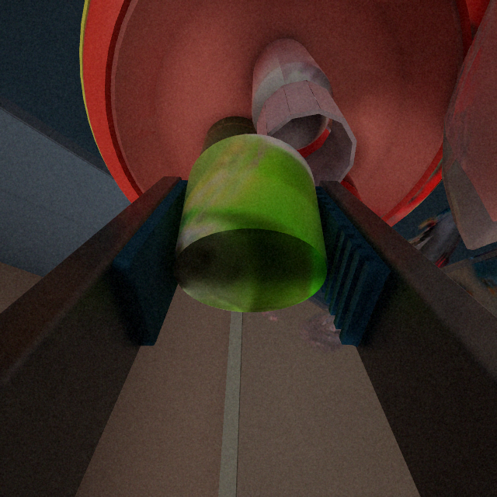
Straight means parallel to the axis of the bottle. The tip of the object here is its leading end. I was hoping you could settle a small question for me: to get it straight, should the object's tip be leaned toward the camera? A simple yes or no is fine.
No
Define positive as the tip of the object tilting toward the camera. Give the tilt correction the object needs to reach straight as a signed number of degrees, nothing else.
-2
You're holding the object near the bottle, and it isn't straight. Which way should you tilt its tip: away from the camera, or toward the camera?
away
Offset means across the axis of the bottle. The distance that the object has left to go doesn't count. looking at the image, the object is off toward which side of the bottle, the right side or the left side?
the left side
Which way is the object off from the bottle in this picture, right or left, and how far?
Left, 20 mm
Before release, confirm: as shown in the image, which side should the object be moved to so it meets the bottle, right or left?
Right
